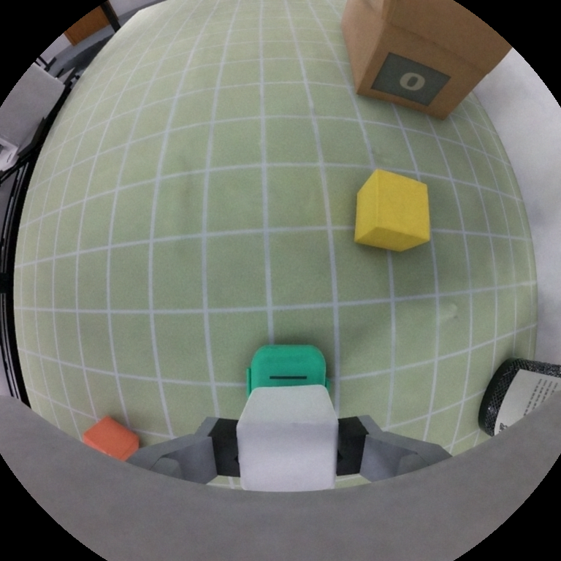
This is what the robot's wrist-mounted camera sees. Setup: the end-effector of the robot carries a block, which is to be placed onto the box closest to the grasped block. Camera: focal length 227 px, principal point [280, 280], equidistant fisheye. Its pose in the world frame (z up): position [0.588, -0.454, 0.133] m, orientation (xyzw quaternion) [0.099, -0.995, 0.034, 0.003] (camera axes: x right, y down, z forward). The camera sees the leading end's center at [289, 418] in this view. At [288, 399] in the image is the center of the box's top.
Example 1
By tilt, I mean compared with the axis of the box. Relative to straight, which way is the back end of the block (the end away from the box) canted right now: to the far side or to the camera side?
Camera side

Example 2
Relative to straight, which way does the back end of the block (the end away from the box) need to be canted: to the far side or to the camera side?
Far side

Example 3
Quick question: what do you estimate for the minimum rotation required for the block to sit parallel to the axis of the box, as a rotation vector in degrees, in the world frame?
[-5, -2, 0]

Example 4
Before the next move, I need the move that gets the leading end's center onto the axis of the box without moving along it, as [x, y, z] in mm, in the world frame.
[-0.3, -0.2, 0.0]

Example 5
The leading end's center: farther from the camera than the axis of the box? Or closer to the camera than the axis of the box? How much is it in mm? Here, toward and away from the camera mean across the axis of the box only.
0.1 mm farther

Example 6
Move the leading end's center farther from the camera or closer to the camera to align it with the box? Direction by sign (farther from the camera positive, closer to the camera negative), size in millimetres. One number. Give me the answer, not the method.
-0.1
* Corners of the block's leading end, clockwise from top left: [250, 386], [326, 383], [325, 445], [254, 447]
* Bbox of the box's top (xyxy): [253, 357, 323, 432]
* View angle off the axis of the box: 26°
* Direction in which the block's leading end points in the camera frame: [0.01, 0.17, 0.99]
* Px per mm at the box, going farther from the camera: 1.6
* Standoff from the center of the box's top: 20.9 mm
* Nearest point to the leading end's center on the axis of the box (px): [290, 418]
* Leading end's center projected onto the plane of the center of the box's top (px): [287, 399]
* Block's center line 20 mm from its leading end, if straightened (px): [291, 444]
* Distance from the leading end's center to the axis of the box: 0.4 mm
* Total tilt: 6°
